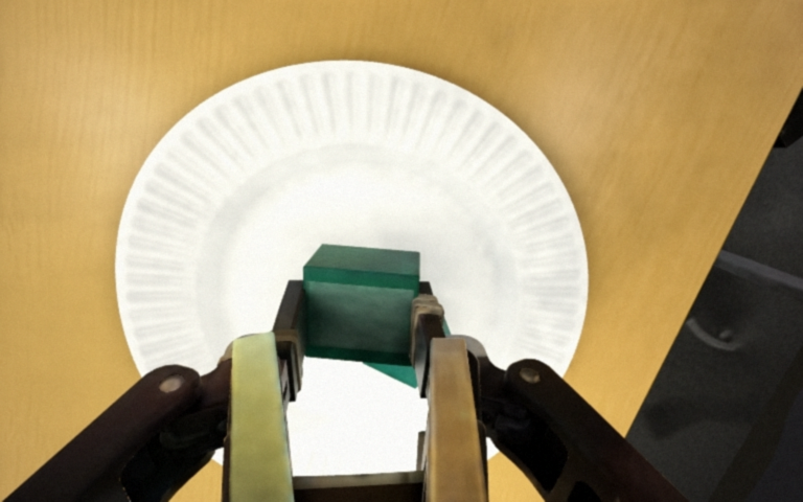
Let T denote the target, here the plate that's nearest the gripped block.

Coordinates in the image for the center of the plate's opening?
(353, 310)

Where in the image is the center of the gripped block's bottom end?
(369, 287)

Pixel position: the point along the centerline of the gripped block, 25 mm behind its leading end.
(360, 316)

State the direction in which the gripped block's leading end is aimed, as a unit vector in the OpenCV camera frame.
[0.05, -0.32, 0.94]

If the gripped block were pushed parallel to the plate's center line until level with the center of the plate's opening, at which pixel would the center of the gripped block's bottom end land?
(370, 269)

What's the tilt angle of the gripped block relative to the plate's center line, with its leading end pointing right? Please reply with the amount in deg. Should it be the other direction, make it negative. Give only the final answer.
6.3

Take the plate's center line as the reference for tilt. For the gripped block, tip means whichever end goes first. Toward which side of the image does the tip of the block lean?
Right

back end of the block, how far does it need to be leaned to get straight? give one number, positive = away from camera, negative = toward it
-3.5°

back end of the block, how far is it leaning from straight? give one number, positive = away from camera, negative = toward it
+3.5°

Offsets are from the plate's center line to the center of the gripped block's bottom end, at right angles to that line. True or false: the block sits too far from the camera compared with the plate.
False
